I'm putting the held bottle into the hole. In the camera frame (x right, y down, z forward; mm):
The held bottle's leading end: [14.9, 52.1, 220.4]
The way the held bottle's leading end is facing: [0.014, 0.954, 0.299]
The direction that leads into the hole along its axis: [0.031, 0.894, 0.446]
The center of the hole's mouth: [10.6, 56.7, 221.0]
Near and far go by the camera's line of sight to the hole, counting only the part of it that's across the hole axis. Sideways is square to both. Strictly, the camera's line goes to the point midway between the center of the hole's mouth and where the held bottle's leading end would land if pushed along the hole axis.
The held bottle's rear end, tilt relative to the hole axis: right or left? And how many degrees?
1° right
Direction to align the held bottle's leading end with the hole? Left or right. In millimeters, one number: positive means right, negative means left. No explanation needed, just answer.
-4
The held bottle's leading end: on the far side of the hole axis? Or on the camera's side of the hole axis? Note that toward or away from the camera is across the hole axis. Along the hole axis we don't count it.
far side
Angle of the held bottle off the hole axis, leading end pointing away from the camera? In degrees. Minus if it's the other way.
-9
